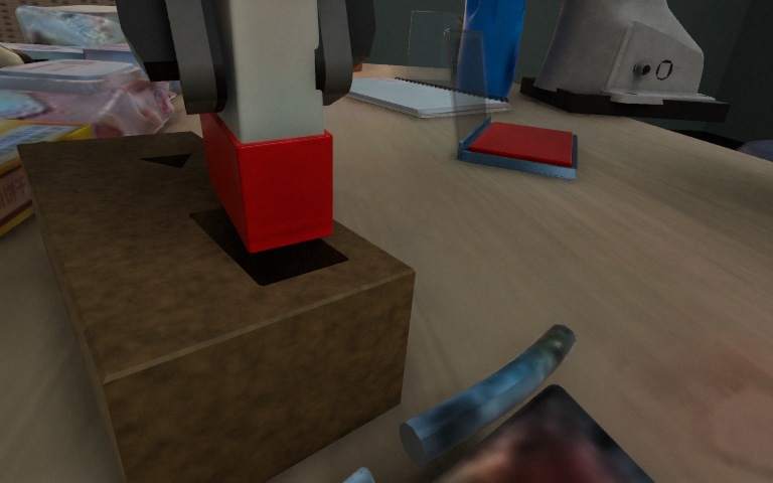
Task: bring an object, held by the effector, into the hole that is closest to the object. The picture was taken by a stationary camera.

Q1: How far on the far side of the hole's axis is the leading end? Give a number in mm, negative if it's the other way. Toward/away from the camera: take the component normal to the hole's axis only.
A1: 6.4
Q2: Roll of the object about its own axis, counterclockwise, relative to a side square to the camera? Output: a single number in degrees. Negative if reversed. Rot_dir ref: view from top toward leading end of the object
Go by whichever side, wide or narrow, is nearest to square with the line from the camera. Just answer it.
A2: 14.4
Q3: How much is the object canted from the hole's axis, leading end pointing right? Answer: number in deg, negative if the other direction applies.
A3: 2.4
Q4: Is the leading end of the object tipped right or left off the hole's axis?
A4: right
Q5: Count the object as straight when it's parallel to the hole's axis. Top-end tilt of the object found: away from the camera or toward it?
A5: The top end is tilted 5.5° toward the camera.
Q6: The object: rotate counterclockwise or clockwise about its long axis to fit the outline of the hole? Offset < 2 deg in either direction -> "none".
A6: counterclockwise
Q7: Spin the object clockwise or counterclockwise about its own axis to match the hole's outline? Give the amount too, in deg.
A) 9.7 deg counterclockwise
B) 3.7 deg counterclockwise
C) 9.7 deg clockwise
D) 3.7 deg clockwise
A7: A
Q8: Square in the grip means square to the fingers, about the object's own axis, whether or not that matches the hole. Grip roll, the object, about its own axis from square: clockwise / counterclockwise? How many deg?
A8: counterclockwise, 5.6 deg
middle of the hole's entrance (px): (263, 235)
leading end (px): (266, 205)
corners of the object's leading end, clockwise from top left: (209, 180), (278, 170), (334, 235), (249, 254)
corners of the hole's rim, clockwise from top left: (187, 214), (264, 200), (350, 259), (260, 286)
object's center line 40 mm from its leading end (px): (249, 16)
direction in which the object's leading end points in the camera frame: [-0.06, 0.85, 0.52]
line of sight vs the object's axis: 63.0 deg
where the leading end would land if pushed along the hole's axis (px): (267, 223)
